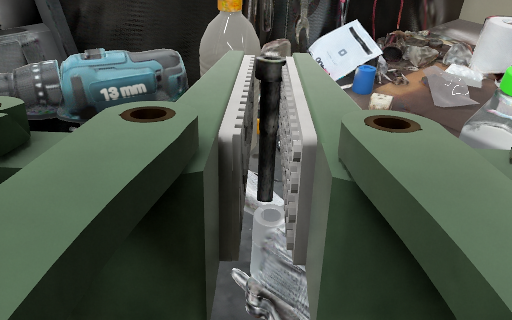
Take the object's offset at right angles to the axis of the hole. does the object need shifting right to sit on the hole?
yes

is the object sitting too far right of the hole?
no

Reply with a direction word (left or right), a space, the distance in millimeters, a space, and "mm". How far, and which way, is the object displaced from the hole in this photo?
left 2.5 mm

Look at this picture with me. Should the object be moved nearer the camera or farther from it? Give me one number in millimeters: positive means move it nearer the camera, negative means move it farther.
+2.7 mm

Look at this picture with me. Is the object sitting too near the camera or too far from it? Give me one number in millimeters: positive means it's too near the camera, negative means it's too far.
-2.7 mm

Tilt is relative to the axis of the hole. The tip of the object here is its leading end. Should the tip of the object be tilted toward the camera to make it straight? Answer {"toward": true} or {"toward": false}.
{"toward": false}
